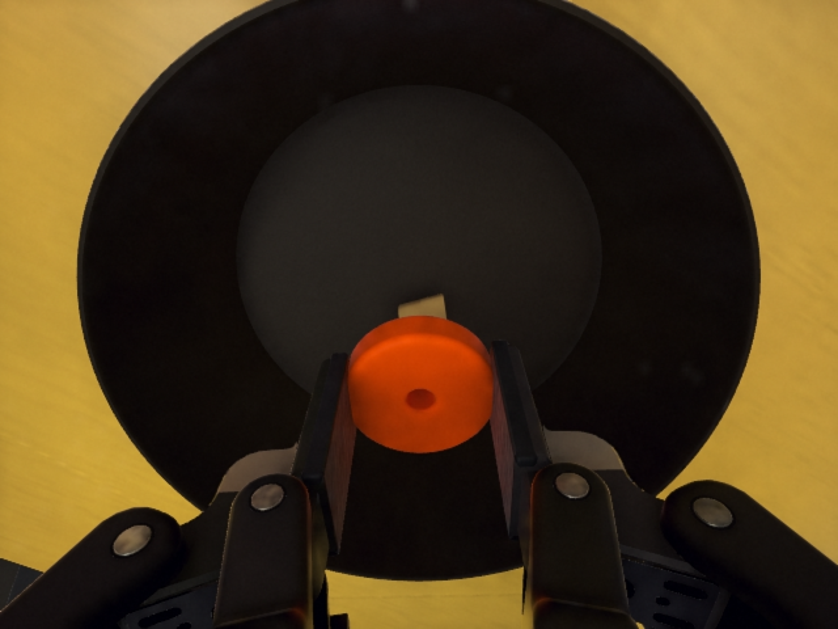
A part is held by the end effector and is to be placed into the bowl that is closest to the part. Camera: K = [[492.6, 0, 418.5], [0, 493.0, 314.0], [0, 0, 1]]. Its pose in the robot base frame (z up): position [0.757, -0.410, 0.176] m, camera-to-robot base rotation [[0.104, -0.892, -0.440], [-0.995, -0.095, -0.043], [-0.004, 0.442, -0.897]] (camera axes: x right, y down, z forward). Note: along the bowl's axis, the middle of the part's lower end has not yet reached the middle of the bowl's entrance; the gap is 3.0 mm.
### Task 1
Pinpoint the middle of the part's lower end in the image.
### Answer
(420, 374)
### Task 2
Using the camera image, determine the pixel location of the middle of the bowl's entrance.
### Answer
(417, 366)
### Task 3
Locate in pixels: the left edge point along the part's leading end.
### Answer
(347, 374)
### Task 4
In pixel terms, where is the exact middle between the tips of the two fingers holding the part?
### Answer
(420, 384)
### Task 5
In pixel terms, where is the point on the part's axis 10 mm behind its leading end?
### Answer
(420, 400)
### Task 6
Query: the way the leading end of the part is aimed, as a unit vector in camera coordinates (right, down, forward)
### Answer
[-0.01, -0.52, 0.85]
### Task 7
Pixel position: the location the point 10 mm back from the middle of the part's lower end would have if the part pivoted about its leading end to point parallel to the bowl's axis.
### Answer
(420, 397)
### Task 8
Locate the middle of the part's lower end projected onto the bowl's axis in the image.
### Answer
(417, 372)
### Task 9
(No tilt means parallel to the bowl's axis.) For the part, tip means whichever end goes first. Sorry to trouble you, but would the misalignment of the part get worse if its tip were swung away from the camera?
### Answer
No
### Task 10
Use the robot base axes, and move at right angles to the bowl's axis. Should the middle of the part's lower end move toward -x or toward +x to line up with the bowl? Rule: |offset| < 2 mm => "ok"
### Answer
ok
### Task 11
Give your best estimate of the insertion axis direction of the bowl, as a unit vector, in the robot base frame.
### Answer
[0.00, 0.00, -1.00]
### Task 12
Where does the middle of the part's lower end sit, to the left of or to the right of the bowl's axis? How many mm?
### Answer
Right, 0.6 mm
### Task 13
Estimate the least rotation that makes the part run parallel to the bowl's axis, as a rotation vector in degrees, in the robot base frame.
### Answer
[-1, 5, 0]
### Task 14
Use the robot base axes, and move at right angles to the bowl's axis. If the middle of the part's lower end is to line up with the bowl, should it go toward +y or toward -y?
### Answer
+y
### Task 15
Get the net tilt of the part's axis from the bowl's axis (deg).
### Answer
5°
